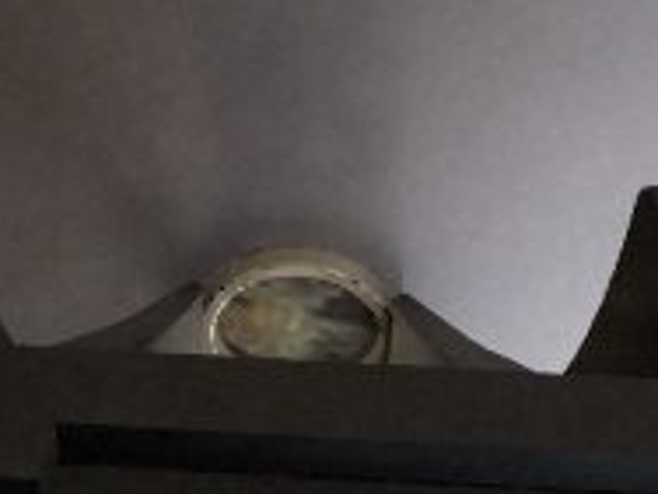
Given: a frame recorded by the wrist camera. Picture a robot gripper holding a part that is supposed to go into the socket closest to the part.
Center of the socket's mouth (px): (296, 314)
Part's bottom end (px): (297, 320)
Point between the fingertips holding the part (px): (293, 313)
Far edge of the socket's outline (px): (292, 377)
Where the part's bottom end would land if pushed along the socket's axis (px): (298, 306)
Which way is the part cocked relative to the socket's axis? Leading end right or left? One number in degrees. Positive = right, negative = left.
0
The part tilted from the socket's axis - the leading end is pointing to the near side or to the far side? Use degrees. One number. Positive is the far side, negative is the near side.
+4
